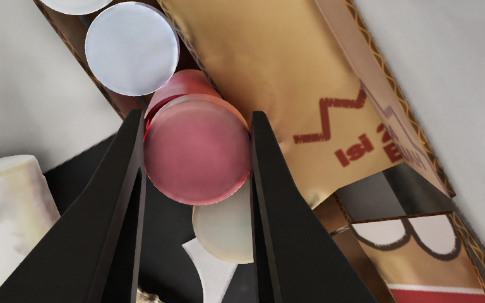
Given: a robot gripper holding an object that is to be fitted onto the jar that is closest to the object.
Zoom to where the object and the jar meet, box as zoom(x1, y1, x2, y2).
zoom(80, 20, 280, 220)
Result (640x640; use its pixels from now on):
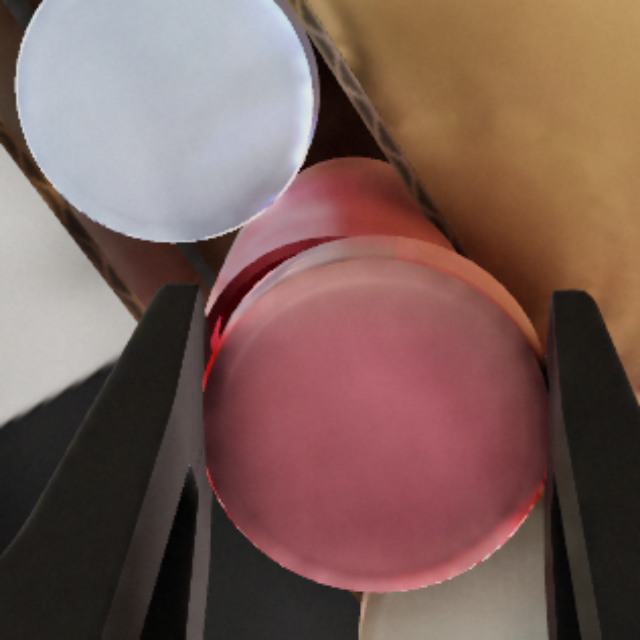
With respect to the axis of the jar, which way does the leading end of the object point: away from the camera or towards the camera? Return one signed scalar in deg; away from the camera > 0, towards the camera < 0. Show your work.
If it were straight, the object would be seen about 18° from end-on
It's seen about 17° from end-on
Its rear end leans 18 - 17 = 1° towards the camera, so its leading end points away from the camera
Answer: +1
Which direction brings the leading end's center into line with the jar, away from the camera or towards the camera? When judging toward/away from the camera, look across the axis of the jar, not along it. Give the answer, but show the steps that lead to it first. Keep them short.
Leading end at (381, 400), jar at (336, 372)
Gap along the axis ≈ 1.5 mm
Pushed straight on, it lands at (381, 395)
Its miss has a component of 18.4 px away from the camera
Scale that way ≈ 10.59 px/mm
Offset = 18.4 / 10.59 = 1.7 mm
Answer: towards
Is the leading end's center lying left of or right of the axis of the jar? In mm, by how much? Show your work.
Leading end at (381, 400), jar at (336, 372)
Gap along the axis ≈ 1.5 mm
Pushed straight on, it lands at (381, 395)
Its miss has a component of 46.7 px right
Scale that way ≈ 11.16 px/mm
Offset = 46.7 / 11.16 = 4.2 mm
Answer: right, 4.2 mm
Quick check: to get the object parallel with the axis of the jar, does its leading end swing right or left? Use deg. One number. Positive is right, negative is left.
-1
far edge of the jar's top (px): (323, 502)
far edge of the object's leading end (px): (363, 557)
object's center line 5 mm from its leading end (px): (378, 417)
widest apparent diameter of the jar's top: 279 px
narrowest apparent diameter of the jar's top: 263 px
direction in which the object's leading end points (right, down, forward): [-0.03, -0.30, 0.95]
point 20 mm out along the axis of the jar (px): (326, 444)
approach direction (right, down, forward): [-0.05, -0.31, 0.95]
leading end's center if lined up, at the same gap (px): (336, 377)
